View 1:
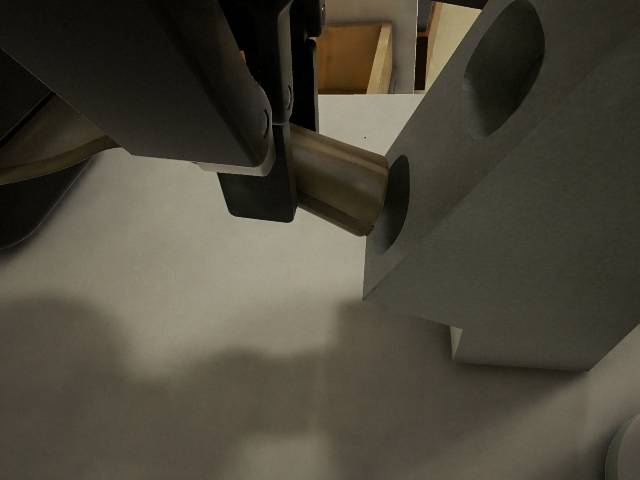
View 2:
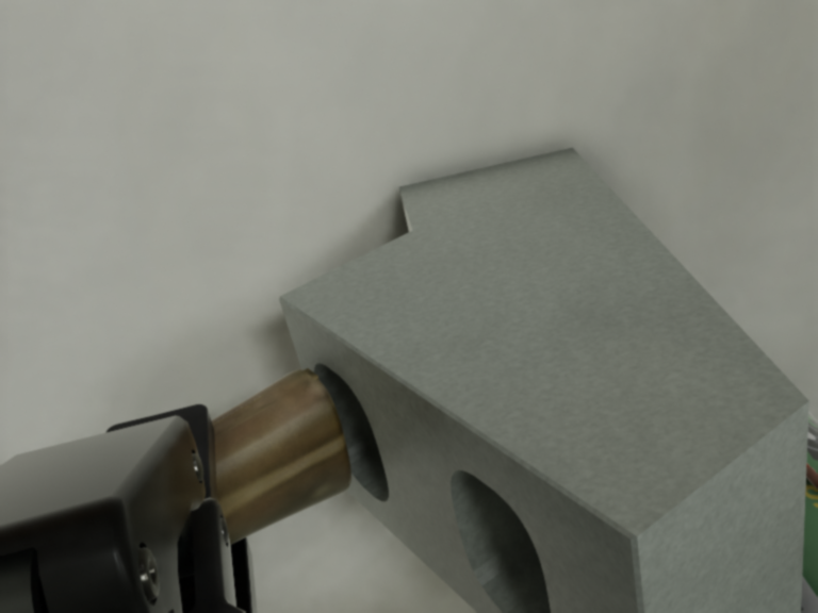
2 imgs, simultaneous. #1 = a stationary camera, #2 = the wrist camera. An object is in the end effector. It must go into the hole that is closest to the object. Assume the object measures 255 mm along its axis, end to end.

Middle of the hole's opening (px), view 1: (390, 204)
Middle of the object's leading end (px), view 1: (376, 198)
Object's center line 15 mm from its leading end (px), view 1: (338, 182)
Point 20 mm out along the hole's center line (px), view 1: (337, 186)
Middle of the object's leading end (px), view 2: (327, 427)
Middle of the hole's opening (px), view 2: (351, 433)
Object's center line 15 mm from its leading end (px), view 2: (272, 456)
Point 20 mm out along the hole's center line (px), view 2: (279, 476)
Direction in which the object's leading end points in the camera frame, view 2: [0.80, -0.37, 0.46]
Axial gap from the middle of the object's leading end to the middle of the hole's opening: 4.3 mm
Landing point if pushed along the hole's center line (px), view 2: (342, 419)
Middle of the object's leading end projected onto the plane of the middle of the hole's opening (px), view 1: (386, 201)
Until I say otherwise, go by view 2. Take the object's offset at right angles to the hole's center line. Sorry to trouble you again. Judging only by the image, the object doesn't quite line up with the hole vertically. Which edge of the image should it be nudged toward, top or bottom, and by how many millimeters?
Bottom, 4.1 mm
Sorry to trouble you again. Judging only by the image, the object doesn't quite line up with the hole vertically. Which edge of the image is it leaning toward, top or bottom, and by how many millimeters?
Top, 4.1 mm
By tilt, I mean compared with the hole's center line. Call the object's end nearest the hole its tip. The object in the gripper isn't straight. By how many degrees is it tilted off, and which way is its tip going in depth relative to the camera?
3°, tip away from the camera
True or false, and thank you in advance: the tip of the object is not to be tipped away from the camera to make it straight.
True
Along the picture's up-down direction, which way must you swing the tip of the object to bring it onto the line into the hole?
Upward
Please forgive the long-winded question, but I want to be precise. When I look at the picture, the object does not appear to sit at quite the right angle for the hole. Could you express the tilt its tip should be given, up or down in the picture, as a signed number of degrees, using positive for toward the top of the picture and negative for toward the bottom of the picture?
+3°
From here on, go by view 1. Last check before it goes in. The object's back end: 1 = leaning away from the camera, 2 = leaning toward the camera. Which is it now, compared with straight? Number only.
1
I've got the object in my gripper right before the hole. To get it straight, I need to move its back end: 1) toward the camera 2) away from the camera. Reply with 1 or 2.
1
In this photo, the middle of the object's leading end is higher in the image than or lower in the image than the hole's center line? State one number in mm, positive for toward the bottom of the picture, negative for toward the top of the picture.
-0.4
